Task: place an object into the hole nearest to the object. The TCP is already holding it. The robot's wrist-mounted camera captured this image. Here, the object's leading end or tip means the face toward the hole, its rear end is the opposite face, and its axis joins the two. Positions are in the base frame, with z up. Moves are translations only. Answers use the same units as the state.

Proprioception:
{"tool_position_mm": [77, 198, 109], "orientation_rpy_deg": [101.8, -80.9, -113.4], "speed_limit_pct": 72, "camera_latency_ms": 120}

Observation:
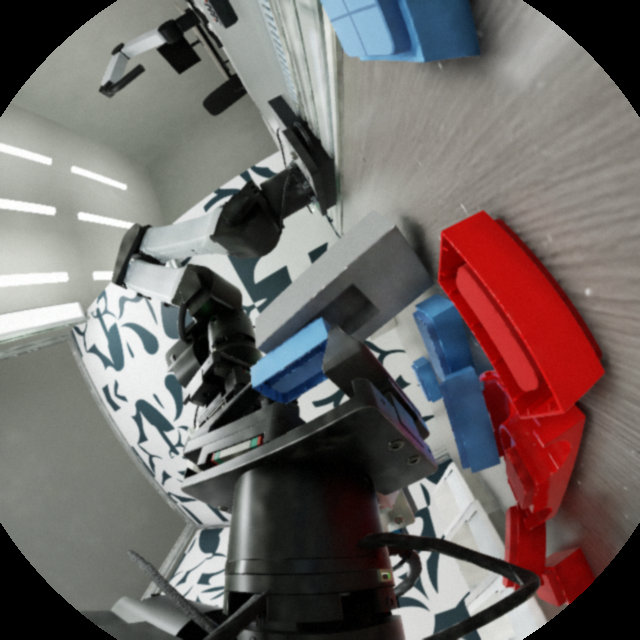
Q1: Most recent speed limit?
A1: 72%
